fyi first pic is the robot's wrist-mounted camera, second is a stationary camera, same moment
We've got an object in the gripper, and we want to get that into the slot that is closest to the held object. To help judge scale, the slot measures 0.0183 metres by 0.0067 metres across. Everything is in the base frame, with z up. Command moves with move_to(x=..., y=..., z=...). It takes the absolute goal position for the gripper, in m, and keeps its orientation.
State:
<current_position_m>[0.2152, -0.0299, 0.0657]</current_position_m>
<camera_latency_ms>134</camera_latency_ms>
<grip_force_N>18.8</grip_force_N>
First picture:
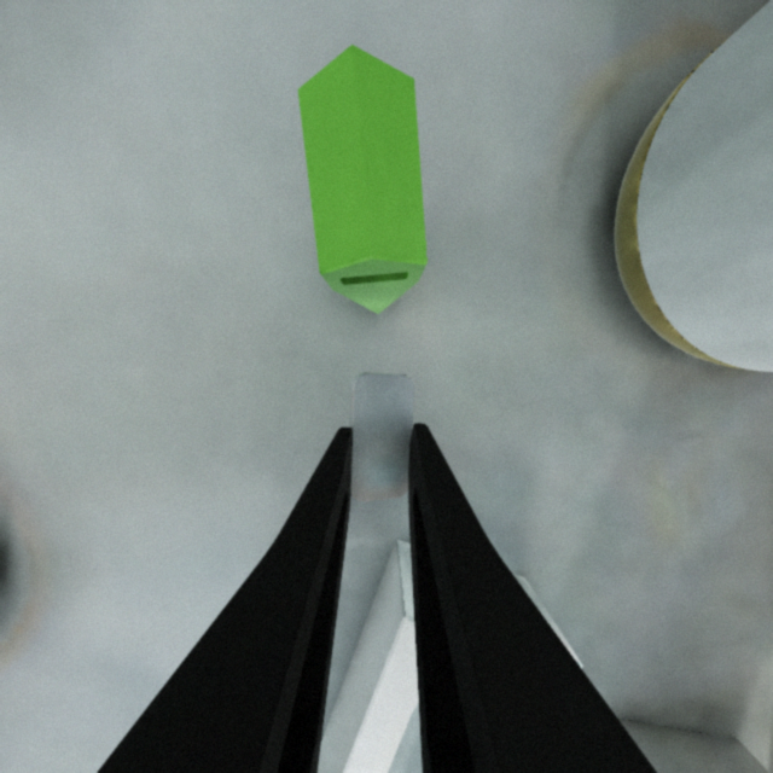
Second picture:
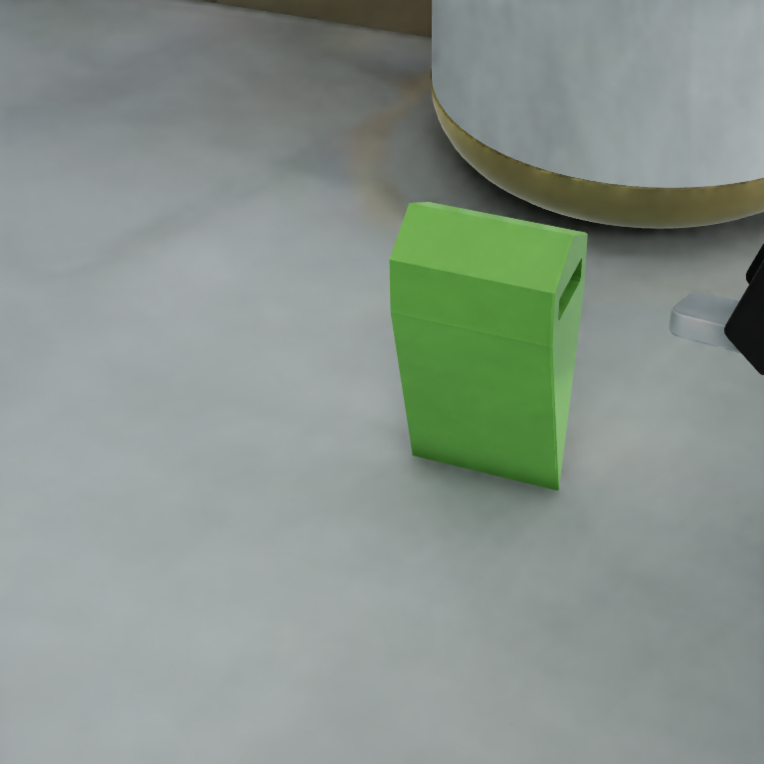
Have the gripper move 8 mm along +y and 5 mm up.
move_to(x=0.2152, y=-0.0219, z=0.0707)
